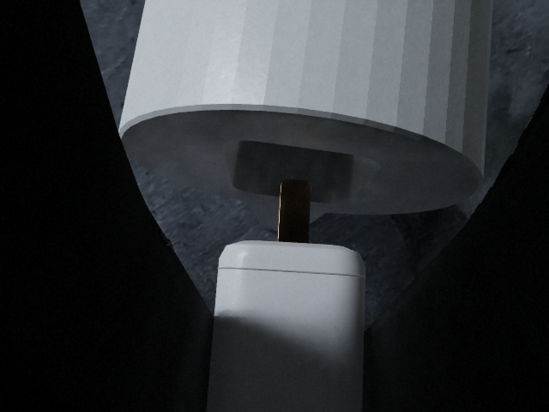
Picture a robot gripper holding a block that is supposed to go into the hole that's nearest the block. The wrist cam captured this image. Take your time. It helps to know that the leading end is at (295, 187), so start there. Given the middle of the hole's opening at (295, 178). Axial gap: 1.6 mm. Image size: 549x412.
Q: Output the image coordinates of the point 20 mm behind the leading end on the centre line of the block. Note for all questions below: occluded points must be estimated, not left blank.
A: (290, 281)
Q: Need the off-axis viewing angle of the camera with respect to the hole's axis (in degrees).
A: 76
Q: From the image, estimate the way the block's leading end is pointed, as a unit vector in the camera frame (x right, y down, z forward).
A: [0.06, -0.98, 0.19]
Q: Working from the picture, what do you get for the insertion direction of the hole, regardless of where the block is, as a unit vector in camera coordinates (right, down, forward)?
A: [0.13, -0.97, 0.19]
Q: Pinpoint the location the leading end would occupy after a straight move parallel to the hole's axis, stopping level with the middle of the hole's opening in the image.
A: (296, 180)
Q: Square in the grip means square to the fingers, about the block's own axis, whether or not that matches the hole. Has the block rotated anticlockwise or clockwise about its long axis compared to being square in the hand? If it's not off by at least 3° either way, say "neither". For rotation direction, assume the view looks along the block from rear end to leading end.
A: neither
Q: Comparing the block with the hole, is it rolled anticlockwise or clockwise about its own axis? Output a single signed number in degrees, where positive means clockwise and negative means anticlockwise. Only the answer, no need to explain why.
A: -3
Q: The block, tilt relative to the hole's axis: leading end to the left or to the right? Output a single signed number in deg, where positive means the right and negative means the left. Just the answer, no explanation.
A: -4
